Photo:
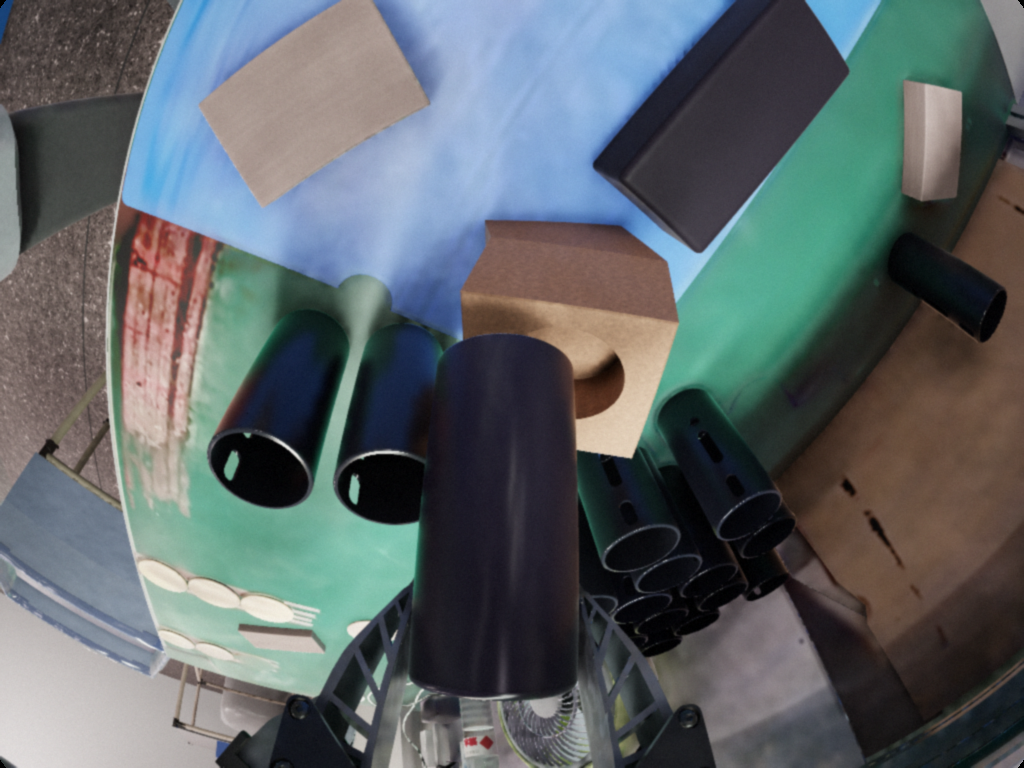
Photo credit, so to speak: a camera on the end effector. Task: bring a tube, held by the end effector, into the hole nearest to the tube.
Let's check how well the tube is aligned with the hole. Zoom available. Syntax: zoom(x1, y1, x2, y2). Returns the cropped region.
zoom(170, 168, 770, 768)
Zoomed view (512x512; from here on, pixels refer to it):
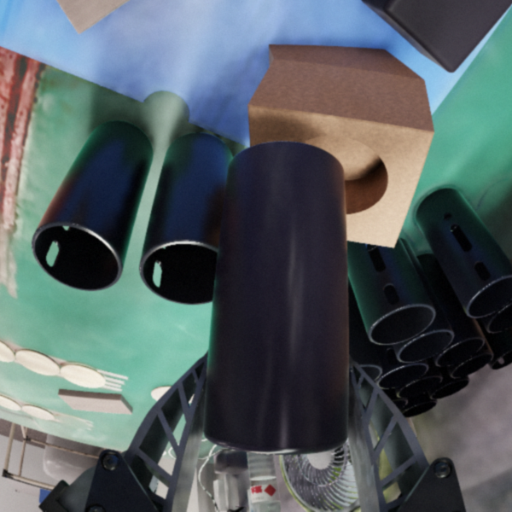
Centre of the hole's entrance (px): (335, 178)
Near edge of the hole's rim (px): (347, 137)
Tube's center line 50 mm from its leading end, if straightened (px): (257, 266)
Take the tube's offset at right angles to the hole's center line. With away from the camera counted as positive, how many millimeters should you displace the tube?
11 mm
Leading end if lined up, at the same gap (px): (331, 202)
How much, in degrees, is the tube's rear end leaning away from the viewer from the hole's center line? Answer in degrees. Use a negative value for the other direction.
16
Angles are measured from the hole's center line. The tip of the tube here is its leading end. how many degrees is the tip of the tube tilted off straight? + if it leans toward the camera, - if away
+16°
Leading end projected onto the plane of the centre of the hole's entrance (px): (293, 151)
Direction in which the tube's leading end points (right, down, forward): [0.03, -0.87, 0.49]
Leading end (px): (286, 174)
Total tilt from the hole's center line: 19°
